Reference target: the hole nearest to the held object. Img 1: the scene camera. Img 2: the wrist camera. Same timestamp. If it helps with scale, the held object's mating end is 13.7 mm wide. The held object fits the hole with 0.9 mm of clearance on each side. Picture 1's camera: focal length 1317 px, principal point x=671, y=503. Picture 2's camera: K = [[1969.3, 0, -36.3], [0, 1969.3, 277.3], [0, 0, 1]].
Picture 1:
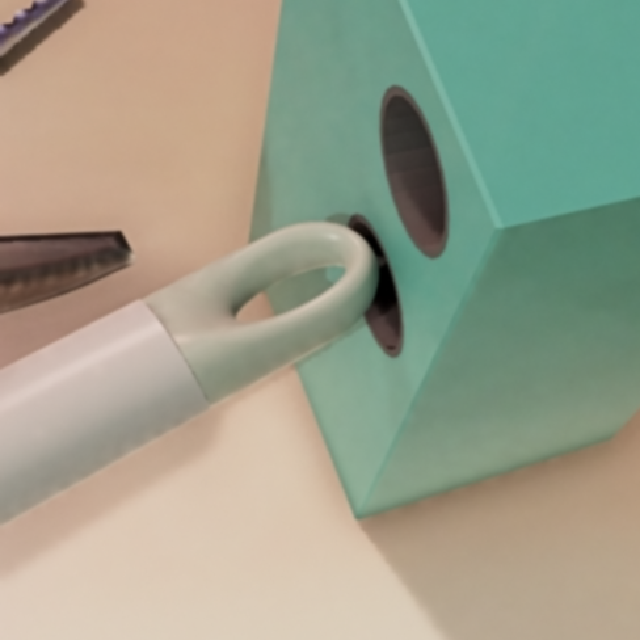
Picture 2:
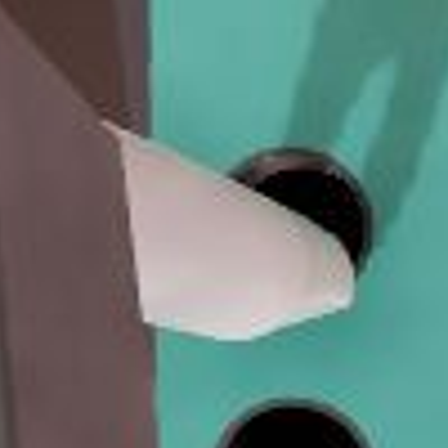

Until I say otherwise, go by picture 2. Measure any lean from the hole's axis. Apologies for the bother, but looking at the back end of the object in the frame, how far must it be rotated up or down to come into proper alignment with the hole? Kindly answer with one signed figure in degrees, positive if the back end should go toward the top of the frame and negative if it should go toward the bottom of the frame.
-6°

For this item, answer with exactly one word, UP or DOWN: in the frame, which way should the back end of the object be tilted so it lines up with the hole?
DOWN

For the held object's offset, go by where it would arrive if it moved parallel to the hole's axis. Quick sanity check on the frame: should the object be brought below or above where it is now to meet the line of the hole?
Above

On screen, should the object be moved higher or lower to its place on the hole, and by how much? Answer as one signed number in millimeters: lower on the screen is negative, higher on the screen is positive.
+6.2 mm

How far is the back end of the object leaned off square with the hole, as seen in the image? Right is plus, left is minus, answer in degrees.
-13°

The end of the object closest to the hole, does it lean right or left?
It leans right.

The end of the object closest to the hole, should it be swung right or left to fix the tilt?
It should be swung left.

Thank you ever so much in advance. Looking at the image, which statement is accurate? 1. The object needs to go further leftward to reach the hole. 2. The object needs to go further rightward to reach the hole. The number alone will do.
1
